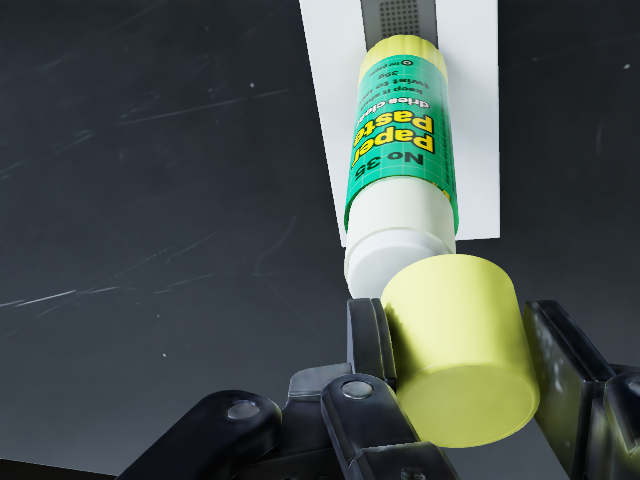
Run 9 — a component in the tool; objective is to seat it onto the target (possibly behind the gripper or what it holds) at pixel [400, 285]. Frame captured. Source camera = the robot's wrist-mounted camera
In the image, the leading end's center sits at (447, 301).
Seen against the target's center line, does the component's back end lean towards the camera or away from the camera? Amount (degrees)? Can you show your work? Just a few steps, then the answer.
Leading end at (447, 301)
20 mm back along its center line: (459, 372)
If it were straight, that would be at (450, 367)
The difference has a component of 5.2 px away from the camera
At about 3.28 px/mm, that's 5.2 / 3.28 = 1.6 mm
Its back end leans asin(1.6 / 20) = 5° that way, so its leading end points towards the camera
Answer: Away, 5 degrees

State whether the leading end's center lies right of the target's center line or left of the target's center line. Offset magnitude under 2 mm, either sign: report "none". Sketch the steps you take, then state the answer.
Leading end at (447, 301), target at (400, 285)
Gap along the axis ≈ 5.6 mm
Pushed straight on, it lands at (446, 285)
Its miss has a component of 46.1 px right
Scale that way ≈ 4.31 px/mm
Offset = 46.1 / 4.31 = 10.7 mm
Answer: Right

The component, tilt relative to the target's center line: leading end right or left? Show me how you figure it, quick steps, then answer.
Leading end at (447, 301)
20 mm back along its center line: (459, 372)
If it were straight, that would be at (450, 367)
The difference has a component of 8.4 px right
At about 4.88 px/mm, that's 8.4 / 4.88 = 1.7 mm
Its back end leans asin(1.7 / 20) = 5° that way, so its leading end points left
Answer: Left
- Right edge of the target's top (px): (454, 284)
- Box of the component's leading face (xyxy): [380, 253, 514, 344]
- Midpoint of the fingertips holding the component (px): (448, 340)
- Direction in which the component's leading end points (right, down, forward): [0.00, -0.67, 0.74]
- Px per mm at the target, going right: 4.3
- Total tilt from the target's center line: 7 degrees
